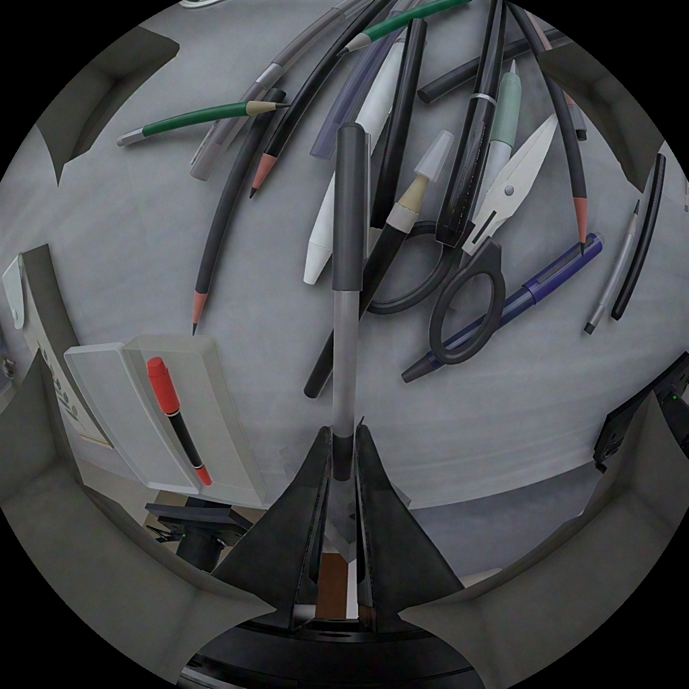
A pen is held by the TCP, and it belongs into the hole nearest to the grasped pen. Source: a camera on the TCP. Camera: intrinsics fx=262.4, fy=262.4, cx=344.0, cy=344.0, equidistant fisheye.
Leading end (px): (342, 475)
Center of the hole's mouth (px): (358, 510)
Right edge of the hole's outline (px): (369, 510)
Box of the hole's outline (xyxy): [346, 500, 369, 520]
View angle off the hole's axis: 25°
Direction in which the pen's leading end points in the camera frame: [-0.02, 0.97, 0.25]
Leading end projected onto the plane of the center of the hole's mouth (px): (342, 496)
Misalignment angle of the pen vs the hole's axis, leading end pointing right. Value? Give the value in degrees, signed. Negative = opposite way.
-1
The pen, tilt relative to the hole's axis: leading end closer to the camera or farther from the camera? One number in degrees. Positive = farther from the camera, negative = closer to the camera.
-15
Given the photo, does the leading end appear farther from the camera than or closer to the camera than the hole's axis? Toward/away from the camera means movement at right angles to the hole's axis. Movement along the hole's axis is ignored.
Farther
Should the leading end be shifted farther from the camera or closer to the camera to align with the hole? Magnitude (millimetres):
7.9 mm closer
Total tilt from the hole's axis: 15°
